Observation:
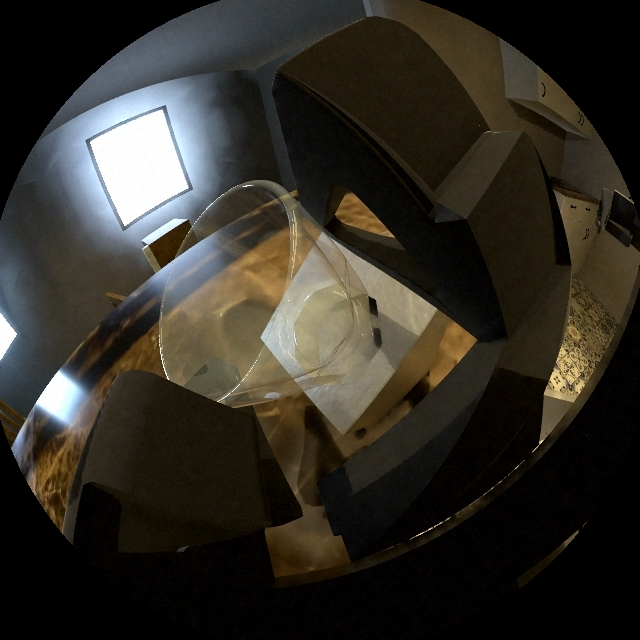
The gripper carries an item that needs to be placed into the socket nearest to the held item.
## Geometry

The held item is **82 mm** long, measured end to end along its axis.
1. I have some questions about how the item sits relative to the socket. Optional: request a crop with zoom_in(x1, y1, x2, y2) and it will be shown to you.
zoom_in(150, 180, 480, 510)
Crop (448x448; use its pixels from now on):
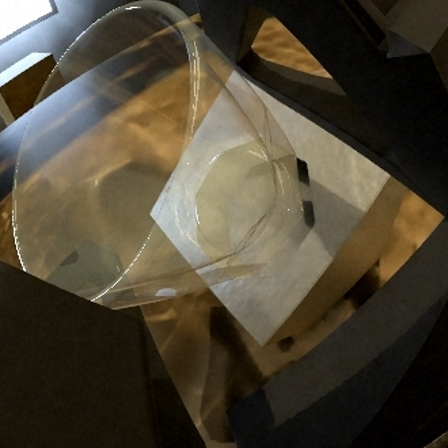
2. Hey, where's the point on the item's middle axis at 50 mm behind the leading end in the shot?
(158, 170)
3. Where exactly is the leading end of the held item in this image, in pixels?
(238, 198)
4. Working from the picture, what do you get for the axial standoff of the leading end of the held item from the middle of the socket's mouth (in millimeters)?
16.4 mm
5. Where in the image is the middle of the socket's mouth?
(247, 207)
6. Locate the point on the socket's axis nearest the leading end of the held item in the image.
(226, 201)
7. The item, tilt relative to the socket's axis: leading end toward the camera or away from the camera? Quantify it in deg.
away, 6 degrees
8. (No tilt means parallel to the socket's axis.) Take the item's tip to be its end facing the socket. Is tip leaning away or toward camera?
away
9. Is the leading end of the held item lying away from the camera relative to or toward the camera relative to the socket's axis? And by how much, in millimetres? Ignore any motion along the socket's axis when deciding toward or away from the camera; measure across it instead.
toward, 5.7 mm
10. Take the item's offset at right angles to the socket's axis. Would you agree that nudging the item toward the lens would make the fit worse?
Yes
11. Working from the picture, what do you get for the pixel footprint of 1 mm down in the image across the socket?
2.1
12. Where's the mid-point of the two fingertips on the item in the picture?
(155, 162)
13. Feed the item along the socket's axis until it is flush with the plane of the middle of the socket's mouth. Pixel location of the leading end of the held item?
(258, 204)
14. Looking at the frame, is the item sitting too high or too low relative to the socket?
Too high
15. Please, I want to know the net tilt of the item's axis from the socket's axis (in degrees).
6 degrees
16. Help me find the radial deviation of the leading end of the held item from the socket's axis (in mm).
6.3 mm
